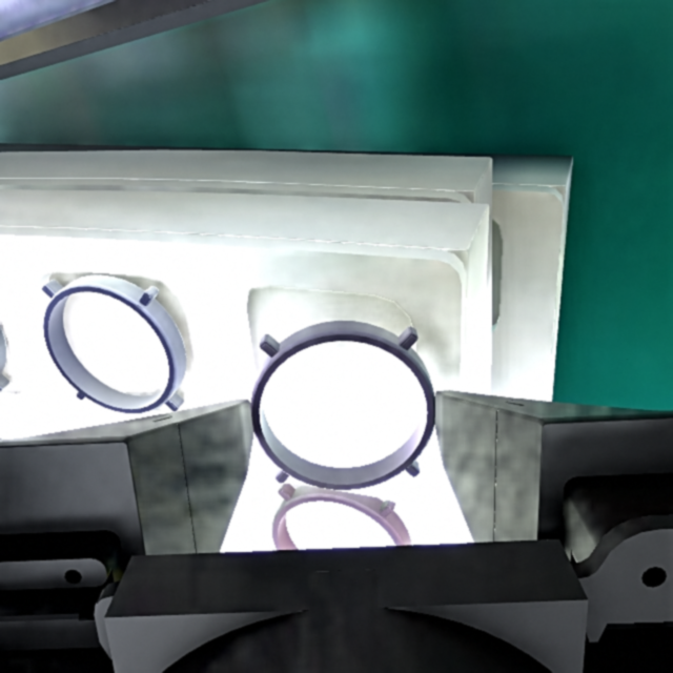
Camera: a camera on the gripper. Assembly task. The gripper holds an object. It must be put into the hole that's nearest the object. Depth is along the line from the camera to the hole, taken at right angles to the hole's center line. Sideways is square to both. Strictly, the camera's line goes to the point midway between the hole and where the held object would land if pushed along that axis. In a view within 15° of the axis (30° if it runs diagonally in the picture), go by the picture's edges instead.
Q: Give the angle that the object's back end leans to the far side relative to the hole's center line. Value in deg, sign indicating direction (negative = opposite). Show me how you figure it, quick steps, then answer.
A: Leading end at (343, 401)
10 mm back along its center line: (343, 421)
If it were straight, that would be at (331, 424)
The difference has a component of 6.5 px to the near side
At about 3.07 px/mm, that's 6.5 / 3.07 = 2.1 mm
Its back end leans asin(2.1 / 10) = 12° that way, so its leading end points to the far side
So: -12
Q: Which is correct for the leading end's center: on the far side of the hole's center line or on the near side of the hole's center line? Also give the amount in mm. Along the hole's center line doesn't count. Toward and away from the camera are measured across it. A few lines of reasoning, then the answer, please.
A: Leading end at (343, 401), hole at (327, 374)
Gap along the axis ≈ 13.4 mm
Pushed straight in, it lands at (357, 373)
Its miss has a component of 16.0 px to the near side
Scale that way ≈ 2.87 px/mm
Offset = 16.0 / 2.87 = 5.6 mm
So: near side, 5.6 mm
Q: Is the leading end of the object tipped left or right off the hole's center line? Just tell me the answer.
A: left
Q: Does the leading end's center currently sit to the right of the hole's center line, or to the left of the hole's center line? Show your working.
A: Leading end at (343, 401), hole at (327, 374)
Gap along the axis ≈ 13.4 mm
Pushed straight in, it lands at (357, 373)
Its miss has a component of 25.6 px right
Scale that way ≈ 3.64 px/mm
Offset = 25.6 / 3.64 = 7.0 mm
So: right
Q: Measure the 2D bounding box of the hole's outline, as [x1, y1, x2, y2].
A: [231, 281, 418, 461]
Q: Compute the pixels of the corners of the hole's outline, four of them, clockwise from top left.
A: (231, 281), (417, 297), (418, 461), (255, 436)
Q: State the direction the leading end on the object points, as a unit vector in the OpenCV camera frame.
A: [0.01, -0.43, 0.90]
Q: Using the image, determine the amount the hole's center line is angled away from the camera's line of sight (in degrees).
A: 39°
